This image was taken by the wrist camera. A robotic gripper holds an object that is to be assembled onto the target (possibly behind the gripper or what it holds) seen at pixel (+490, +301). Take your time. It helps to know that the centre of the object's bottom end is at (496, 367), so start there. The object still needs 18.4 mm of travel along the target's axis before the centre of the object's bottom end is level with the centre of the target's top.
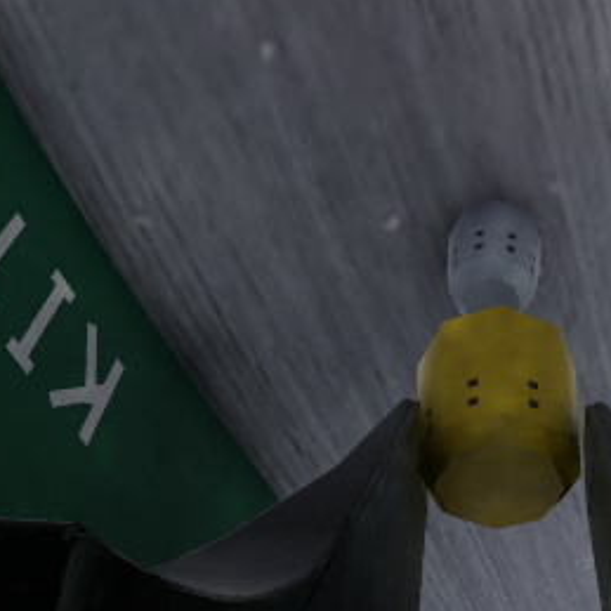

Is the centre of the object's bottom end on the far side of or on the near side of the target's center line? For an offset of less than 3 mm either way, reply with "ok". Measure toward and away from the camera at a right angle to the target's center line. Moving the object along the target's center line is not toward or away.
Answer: ok
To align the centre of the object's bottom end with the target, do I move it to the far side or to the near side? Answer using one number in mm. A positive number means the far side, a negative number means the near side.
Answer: 0.0
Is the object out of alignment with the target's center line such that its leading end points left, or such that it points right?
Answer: Left
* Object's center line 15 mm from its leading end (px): (498, 428)
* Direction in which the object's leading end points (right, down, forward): [-0.05, -0.56, 0.83]
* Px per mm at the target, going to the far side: 4.2
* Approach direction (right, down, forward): [0.01, -0.59, 0.81]
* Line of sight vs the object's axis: 40°
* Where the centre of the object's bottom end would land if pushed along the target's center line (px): (500, 302)
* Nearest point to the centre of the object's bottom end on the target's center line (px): (485, 366)
